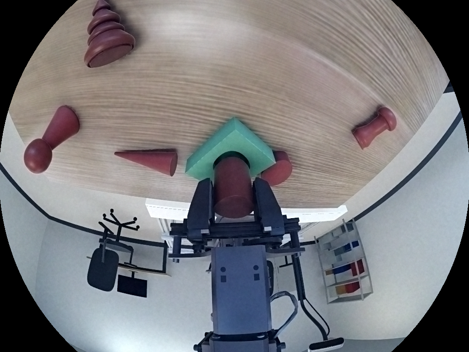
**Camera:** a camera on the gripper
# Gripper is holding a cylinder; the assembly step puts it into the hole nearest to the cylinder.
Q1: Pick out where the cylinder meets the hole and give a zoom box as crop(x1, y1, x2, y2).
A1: crop(170, 130, 270, 230)
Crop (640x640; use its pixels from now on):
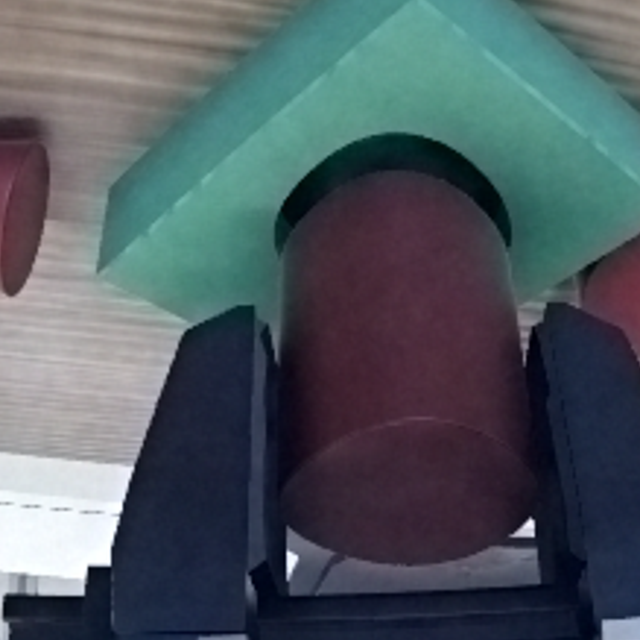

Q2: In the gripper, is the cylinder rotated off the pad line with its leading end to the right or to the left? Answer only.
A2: Left

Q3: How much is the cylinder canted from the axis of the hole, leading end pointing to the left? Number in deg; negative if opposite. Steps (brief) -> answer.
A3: Leading end at (399, 263)
30 mm back along its center line: (415, 436)
If it were straight, that would be at (413, 437)
The difference has a component of 2.0 px to the right
At about 7.52 px/mm, that's 2.0 / 7.52 = 0.3 mm
Its rear end leans asin(0.3 / 30) = 1° that way, so its leading end points to the left
=> 1

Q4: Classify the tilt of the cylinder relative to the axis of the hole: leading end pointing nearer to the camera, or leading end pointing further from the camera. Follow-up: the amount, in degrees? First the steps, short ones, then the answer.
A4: If it were straight, the cylinder would be seen about 51° from end-on
It's seen about 50° from end-on
Its rear end leans 51 - 50 = 1° nearer to the camera, so its leading end points further from the camera
=> 1 deg further

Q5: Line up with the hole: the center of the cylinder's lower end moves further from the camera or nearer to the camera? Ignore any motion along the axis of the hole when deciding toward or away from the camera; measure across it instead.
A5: Nearer

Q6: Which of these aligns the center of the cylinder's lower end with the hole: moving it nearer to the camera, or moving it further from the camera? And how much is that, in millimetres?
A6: 3.1 mm nearer
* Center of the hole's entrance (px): (397, 238)
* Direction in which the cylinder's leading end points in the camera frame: [-0.08, -0.78, 0.62]
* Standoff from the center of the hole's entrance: 2.0 mm
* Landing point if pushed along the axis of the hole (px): (398, 252)
